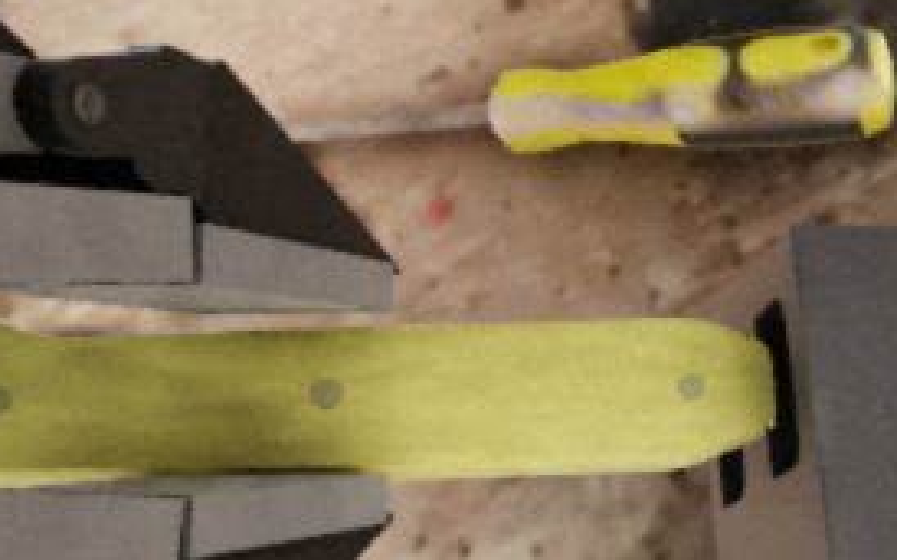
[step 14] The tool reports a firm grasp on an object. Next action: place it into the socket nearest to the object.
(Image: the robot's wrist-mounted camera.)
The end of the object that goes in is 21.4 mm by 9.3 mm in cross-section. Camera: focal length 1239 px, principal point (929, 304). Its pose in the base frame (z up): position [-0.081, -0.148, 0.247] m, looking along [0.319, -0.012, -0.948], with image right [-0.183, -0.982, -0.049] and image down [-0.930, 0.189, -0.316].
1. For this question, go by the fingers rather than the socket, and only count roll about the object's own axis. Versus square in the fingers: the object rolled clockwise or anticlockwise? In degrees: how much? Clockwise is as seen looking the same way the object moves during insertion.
13° anticlockwise
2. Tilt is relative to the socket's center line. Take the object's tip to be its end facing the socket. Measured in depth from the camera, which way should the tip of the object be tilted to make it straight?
Away from the camera
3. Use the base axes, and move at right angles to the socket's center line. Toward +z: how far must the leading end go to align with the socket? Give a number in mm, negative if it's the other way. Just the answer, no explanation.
0
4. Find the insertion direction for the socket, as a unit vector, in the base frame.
[-0.02, -0.88, -0.47]
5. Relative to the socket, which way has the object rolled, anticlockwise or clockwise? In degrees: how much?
1° clockwise
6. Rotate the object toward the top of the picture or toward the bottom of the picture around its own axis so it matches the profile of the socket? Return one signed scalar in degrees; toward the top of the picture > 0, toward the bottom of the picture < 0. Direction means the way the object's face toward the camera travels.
1
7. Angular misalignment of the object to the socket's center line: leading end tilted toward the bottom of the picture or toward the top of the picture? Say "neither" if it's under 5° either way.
neither
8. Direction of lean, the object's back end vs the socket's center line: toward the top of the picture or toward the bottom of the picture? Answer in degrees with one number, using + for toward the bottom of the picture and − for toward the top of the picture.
-1
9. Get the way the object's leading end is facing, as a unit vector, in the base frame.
[-0.03, -0.90, -0.44]
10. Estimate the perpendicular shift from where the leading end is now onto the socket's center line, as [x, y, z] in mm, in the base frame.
[0.1, -0.1, 0.2]
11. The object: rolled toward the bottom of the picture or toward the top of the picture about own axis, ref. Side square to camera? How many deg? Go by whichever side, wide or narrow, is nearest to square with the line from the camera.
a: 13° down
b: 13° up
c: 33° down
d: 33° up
b
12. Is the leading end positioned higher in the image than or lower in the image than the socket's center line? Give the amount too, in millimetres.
0 mm
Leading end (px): (769, 388)
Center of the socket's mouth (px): (776, 387)
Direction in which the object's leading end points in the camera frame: [0.91, 0.00, 0.42]
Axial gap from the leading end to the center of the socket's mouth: 1 mm
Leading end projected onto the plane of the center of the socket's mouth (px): (776, 388)
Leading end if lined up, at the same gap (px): (769, 387)
